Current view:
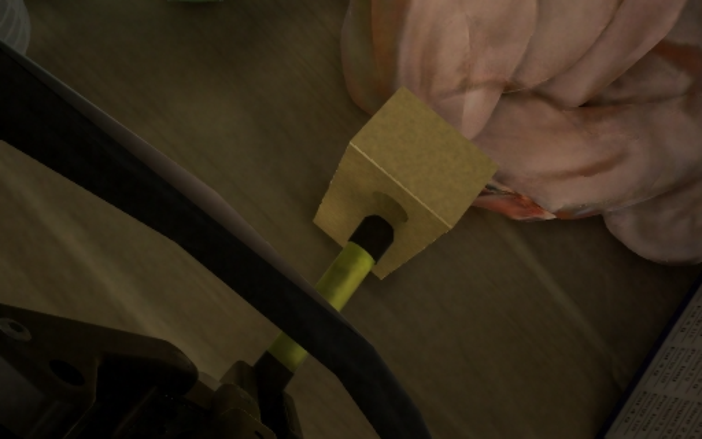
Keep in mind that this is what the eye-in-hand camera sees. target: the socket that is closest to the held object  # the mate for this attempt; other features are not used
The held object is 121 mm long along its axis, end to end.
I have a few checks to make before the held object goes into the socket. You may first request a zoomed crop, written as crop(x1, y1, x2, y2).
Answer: crop(310, 160, 450, 300)
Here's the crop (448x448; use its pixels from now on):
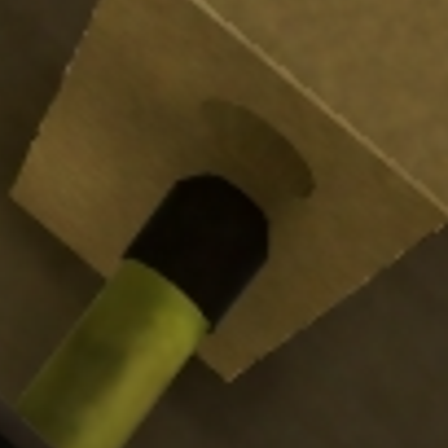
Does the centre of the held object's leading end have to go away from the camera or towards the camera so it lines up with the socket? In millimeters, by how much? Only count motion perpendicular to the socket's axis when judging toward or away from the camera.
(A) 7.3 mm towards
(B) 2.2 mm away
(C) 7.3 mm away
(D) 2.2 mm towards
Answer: A
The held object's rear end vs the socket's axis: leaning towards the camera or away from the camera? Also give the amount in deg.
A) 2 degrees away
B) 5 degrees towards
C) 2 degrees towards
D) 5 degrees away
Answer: D
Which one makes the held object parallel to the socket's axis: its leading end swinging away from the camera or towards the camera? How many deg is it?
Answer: 5 degrees away
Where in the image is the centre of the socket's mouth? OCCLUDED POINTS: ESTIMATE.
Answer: [257, 146]
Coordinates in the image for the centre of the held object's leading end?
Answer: [238, 200]
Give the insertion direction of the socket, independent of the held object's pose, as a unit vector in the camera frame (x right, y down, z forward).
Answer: [0.62, -0.71, 0.35]
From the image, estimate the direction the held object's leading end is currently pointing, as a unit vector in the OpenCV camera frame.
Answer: [0.63, -0.73, 0.26]
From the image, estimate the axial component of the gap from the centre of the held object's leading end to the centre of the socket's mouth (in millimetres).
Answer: 3.3
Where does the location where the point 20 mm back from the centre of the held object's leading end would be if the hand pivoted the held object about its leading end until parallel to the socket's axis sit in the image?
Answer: [127, 332]
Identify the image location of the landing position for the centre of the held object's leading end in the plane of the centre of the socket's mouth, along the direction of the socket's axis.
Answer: [255, 179]
